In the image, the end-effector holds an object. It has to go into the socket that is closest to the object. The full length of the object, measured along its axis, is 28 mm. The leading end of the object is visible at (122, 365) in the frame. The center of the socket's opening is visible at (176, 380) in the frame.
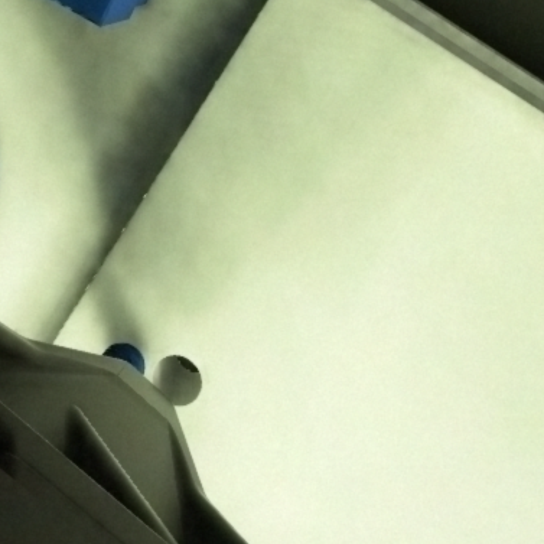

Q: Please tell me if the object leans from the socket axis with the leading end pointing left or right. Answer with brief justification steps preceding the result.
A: Leading end at (122, 365)
10 mm back along its center line: (107, 385)
If it were straight, that would be at (102, 389)
The difference has a component of 5.3 px right
At about 5.69 px/mm, that's 5.3 / 5.69 = 0.9 mm
Its back end leans asin(0.9 / 10) = 5° that way, so its leading end points left
Final answer: left
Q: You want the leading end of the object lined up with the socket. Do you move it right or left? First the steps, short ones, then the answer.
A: Leading end at (122, 365), socket at (176, 380)
Gap along the axis ≈ 2.7 mm
Pushed straight in, it lands at (127, 358)
Its miss has a component of 48.8 px left
Scale that way ≈ 5.4 px/mm
Offset = 48.8 / 5.4 = 9.0 mm
Final answer: right
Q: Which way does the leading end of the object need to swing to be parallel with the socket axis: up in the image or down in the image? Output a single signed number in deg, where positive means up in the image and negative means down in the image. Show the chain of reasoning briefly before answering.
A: Leading end at (122, 365)
10 mm back along its center line: (107, 385)
If it were straight, that would be at (102, 389)
The difference has a component of 4.7 px up in the image
At about 5.84 px/mm, that's 4.7 / 5.84 = 0.8 mm
Its back end leans asin(0.8 / 10) = 5° that way, so its leading end points down in the image
Final answer: 5
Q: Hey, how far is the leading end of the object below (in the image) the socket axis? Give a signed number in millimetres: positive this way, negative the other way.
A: -3.1
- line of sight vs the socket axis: 29°
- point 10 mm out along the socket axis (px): (159, 406)
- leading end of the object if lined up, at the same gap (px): (172, 387)
